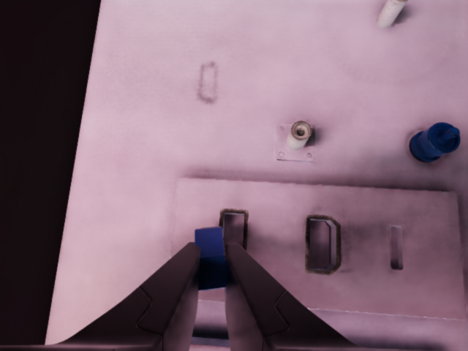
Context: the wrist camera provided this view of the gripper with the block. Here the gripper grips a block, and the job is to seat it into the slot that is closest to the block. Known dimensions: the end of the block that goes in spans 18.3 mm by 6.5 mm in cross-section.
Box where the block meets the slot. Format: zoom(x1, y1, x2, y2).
zoom(130, 170, 260, 300)
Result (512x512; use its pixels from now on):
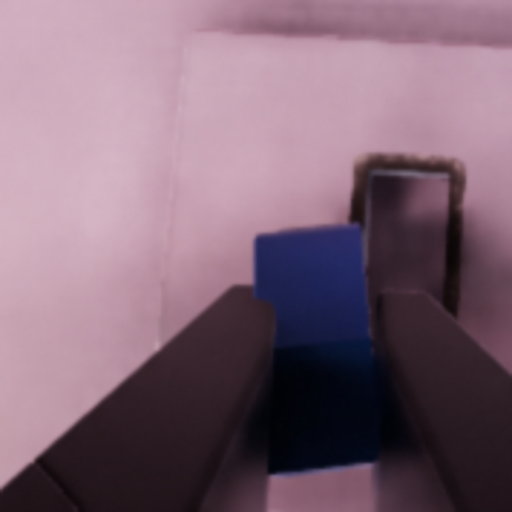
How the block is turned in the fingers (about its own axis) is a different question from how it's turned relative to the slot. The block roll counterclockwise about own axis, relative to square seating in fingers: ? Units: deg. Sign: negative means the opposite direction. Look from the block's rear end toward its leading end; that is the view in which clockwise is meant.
+8
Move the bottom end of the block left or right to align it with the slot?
right
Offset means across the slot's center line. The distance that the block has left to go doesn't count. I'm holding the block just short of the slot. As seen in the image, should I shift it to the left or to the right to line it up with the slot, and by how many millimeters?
To the right, 8 mm
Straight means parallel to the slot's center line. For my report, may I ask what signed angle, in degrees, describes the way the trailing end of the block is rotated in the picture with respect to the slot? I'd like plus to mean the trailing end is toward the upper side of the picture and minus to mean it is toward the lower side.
-13°
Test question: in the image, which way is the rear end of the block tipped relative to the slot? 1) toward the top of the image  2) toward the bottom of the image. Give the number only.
2
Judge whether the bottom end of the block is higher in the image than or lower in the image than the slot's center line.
lower
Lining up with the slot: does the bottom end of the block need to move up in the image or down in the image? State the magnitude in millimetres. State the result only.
5 mm up
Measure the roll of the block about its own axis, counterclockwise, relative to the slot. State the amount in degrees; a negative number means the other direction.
+9
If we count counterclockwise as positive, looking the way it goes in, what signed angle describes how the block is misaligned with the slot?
9°
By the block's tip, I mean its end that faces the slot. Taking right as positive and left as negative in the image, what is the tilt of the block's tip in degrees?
-6°
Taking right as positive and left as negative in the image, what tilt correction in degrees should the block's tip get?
6°
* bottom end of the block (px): [319, 319]
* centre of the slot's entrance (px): [402, 269]
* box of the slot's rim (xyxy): [353, 167, 451, 375]
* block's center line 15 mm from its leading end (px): [319, 363]
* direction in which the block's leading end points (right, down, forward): [-0.07, -0.02, 1.00]
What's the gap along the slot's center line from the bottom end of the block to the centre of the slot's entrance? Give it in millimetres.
Hard to tell when looking along the axis: about 3 to 17 mm. A look from the side would help.
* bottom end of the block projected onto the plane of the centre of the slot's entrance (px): [327, 317]
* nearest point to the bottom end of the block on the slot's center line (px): [399, 268]
